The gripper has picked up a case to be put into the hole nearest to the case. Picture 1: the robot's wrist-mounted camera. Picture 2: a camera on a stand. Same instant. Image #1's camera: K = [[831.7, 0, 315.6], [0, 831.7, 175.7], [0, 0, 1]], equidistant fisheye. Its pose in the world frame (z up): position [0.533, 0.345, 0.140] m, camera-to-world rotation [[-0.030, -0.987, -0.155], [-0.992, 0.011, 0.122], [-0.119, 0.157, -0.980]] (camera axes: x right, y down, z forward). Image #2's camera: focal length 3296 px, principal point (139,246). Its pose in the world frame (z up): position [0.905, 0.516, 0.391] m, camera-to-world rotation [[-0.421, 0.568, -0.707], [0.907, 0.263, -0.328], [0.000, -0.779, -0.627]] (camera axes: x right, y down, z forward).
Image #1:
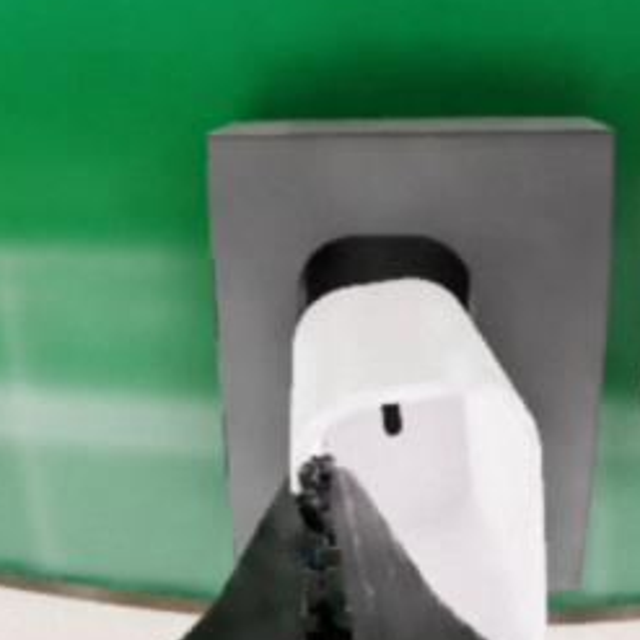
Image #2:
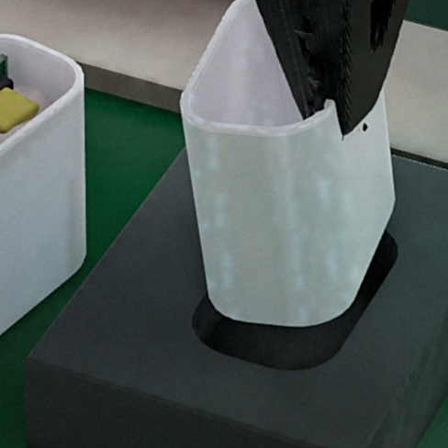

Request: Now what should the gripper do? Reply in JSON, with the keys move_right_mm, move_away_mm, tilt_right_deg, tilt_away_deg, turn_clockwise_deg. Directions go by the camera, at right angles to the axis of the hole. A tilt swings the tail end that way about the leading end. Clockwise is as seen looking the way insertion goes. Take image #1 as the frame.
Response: {"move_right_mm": -1.7, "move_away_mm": -5.6, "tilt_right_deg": -8, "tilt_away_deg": 2, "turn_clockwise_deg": 7}
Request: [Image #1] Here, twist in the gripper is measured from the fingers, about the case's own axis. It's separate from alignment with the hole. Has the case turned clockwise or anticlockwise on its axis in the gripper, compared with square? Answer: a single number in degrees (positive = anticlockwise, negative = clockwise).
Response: +7
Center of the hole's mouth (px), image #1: (384,373)
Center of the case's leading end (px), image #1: (391,415)
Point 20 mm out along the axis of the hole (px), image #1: (378,429)
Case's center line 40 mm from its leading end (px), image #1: (426,556)
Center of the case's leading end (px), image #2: (303,249)
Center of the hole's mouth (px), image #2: (296,285)
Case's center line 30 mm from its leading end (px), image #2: (285,112)
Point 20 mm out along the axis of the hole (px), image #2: (299,197)
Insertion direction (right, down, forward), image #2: [0.00, 0.78, 0.63]
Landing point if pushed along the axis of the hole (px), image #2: (302,265)
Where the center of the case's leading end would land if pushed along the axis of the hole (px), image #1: (392,406)
